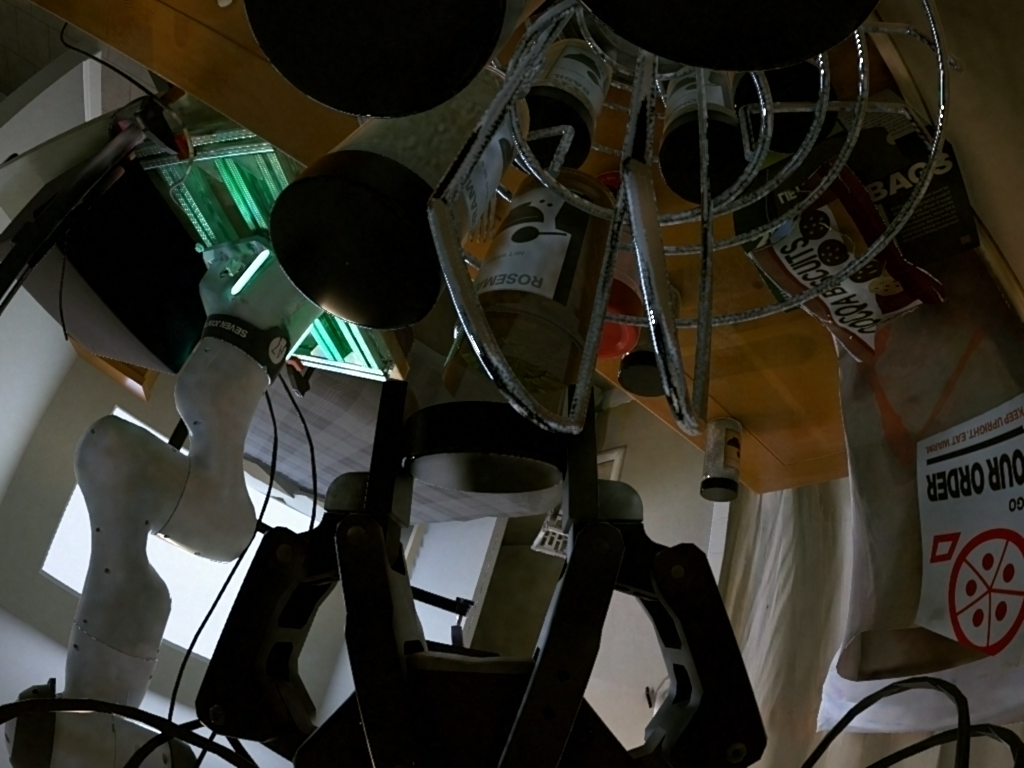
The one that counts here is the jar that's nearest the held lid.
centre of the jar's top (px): (518, 359)
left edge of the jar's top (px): (459, 339)
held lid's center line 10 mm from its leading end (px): (485, 467)
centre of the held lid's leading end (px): (487, 432)
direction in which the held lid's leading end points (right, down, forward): [0.03, -0.90, 0.43]
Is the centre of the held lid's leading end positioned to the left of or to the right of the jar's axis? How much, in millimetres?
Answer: 2.1 mm left
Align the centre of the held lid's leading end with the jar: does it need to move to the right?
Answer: yes
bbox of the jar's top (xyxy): [460, 318, 580, 393]
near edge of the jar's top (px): (531, 323)
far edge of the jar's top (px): (508, 388)
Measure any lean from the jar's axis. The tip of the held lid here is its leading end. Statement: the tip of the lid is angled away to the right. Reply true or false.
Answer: false
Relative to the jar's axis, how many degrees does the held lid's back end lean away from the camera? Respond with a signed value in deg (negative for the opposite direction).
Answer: 4
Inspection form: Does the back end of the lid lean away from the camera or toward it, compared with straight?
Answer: The back end leans 4° away from the camera.
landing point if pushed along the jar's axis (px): (512, 357)
